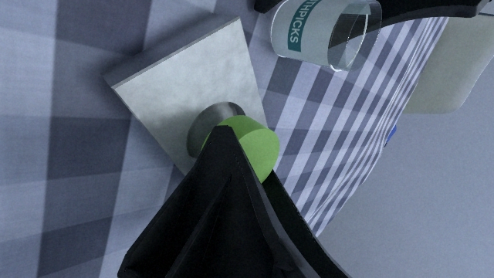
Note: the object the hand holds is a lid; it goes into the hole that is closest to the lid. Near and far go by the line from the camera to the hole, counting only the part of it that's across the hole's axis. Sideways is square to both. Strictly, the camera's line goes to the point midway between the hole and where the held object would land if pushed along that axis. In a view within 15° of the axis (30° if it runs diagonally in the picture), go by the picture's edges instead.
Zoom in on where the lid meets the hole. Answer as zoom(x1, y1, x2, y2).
zoom(150, 70, 280, 200)
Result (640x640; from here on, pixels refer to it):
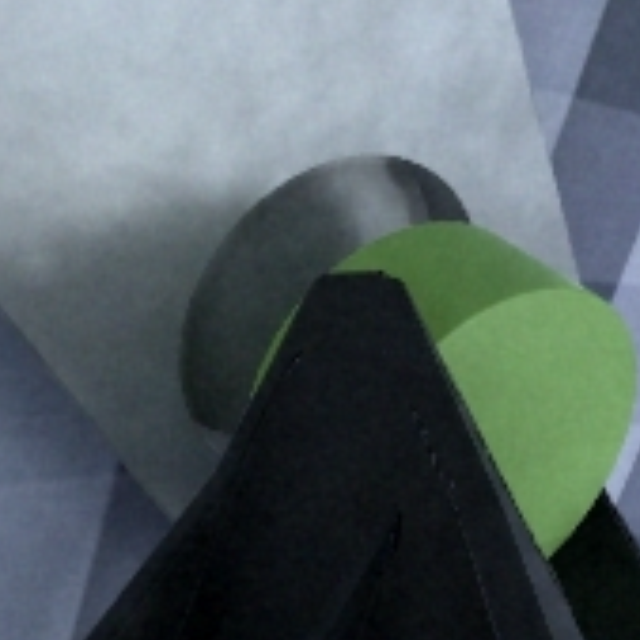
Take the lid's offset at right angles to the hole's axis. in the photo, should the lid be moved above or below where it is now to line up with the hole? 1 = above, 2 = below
1
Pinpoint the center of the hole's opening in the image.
(343, 323)
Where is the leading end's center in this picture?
(404, 385)
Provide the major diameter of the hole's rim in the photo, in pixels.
354 px
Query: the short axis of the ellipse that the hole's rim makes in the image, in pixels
258 px
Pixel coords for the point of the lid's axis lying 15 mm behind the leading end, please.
(469, 440)
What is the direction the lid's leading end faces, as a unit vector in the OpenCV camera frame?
[-0.62, -0.44, 0.65]
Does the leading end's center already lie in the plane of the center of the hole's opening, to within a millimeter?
No
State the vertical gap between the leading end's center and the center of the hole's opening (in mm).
18.4 mm
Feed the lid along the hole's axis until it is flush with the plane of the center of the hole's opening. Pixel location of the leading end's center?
(333, 330)
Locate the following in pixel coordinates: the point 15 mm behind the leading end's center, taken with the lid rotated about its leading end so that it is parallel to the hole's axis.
(470, 438)
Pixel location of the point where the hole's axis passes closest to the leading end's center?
(414, 378)
